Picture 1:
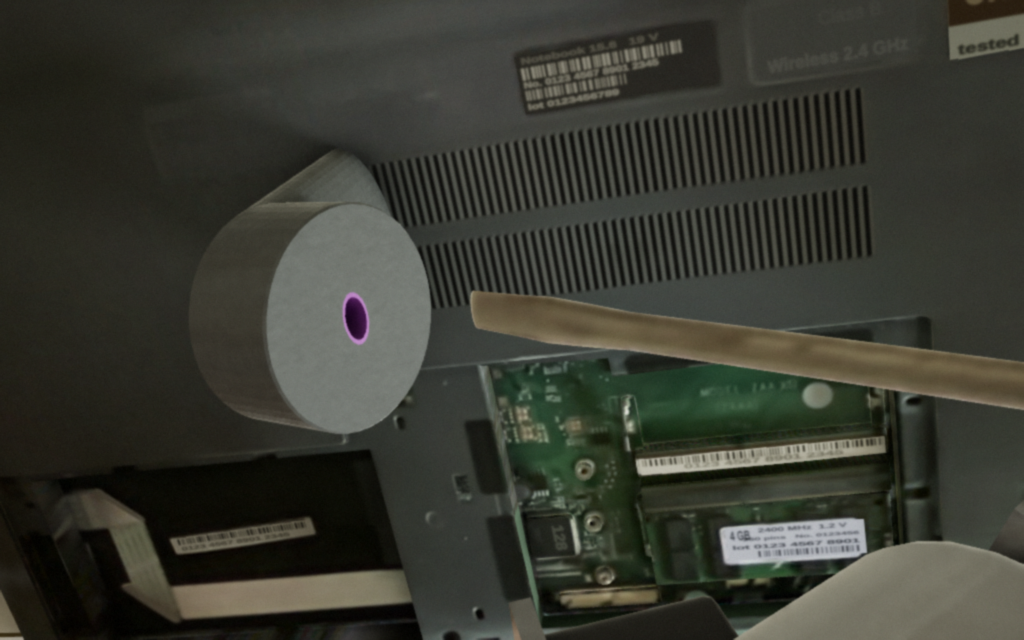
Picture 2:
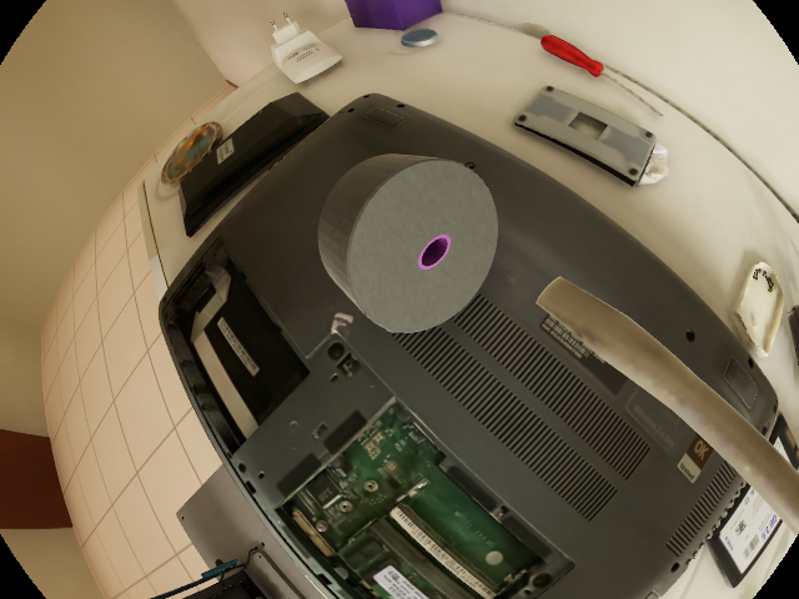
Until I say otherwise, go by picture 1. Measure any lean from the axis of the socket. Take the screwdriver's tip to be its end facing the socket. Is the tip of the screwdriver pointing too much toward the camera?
Yes
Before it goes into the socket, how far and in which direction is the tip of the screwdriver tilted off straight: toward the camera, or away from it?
4.4° toward the camera
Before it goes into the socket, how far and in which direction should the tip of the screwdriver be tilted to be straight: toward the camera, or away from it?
4.4° away from the camera
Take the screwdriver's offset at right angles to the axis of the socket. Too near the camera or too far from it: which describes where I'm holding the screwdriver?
Too near the camera.
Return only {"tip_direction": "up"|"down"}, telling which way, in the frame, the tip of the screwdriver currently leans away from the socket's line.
{"tip_direction": "up"}
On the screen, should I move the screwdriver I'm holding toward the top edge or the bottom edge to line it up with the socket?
bottom
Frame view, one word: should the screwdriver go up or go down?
down
